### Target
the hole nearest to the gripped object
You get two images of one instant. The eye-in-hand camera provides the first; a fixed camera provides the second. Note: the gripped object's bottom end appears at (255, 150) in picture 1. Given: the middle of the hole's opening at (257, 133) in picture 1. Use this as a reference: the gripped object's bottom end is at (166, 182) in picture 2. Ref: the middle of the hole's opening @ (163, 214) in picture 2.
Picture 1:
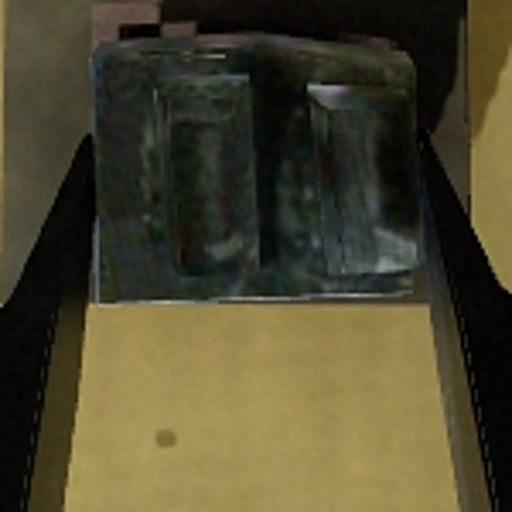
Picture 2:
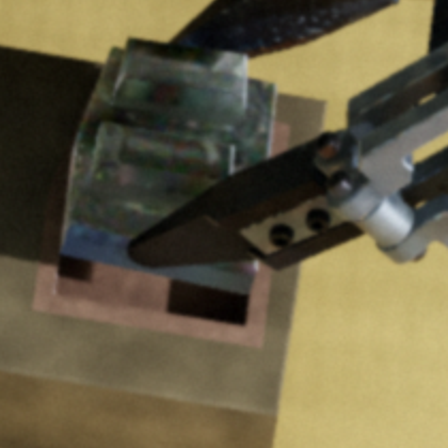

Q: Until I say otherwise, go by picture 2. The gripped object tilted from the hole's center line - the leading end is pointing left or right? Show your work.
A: Leading end at (166, 182)
10 mm back along its center line: (174, 154)
If it were straight, that would be at (170, 154)
The difference has a component of 4.4 px right
At about 4.57 px/mm, that's 4.4 / 4.57 = 1.0 mm
Its rear end leans asin(1.0 / 10) = 6° that way, so its leading end points left
Answer: left
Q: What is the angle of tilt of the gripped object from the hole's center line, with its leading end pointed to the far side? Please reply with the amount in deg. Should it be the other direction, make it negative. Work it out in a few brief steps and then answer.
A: Leading end at (166, 182)
10 mm back along its center line: (174, 154)
If it were straight, that would be at (170, 154)
The difference has a component of 0.1 px to the near side
At about 3.55 px/mm, that's 0.1 / 3.55 = 0.0 mm
Its rear end leans asin(0.0 / 10) = 0° that way
Answer: 0
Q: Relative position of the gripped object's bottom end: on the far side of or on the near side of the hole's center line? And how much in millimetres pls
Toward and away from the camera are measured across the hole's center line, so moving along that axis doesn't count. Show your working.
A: Picture 2: leading end at (166, 182), hole at (163, 214)
Picture 1: leading end at (255, 150), hole at (257, 133)
Let g be the gap along the axis, d the offset away from picture 2's camera, and s the offset to the right in picture 2
s ≈ -0.3 mm
In picture 2 it looks 7.2 mm out along the axis: 0.62 g + 0.79 d = 7.2
In picture 1 it looks -0.2 mm across the axis (right is positive): 1.0 d + 0.06 s = -0.2
Solving: g = 11.8 mm, d = -0.2 mm
Answer: near side, 0.2 mm
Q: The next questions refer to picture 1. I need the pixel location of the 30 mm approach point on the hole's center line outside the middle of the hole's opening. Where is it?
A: (255, 189)
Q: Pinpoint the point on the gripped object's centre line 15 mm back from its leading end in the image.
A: (254, 189)
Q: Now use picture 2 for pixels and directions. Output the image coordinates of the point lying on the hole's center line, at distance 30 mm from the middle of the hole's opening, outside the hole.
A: (174, 131)
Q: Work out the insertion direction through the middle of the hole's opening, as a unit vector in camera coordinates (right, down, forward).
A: [-0.16, 0.59, 0.79]
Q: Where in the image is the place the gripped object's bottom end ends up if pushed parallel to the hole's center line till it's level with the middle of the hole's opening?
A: (161, 214)
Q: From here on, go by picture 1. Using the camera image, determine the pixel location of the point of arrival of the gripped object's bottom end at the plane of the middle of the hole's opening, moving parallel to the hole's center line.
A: (256, 131)
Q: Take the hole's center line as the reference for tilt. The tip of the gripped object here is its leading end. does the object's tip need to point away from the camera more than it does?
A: yes
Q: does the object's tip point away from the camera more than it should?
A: no
